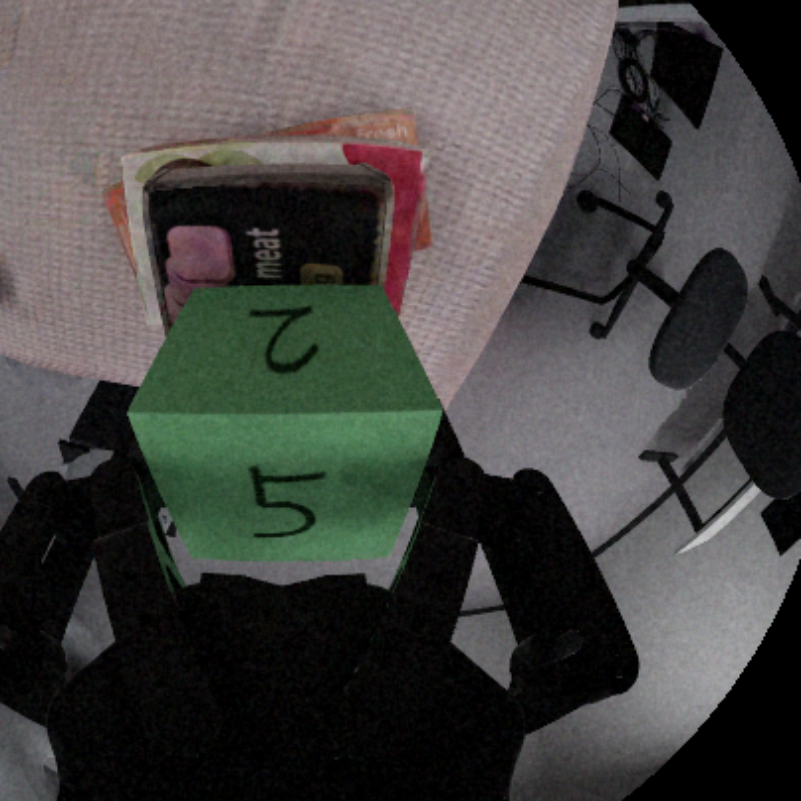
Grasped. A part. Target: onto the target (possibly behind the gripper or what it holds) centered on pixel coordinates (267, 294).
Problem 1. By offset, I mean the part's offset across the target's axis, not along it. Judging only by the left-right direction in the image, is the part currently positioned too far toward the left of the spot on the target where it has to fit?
No
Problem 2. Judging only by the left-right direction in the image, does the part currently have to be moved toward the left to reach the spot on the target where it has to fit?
Yes
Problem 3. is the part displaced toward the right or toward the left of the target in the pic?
toward the right
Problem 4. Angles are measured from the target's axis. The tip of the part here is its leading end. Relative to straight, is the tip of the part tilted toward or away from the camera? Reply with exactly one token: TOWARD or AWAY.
AWAY
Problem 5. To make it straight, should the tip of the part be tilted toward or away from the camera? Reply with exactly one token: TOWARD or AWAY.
TOWARD
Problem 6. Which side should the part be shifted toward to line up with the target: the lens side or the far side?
the lens side
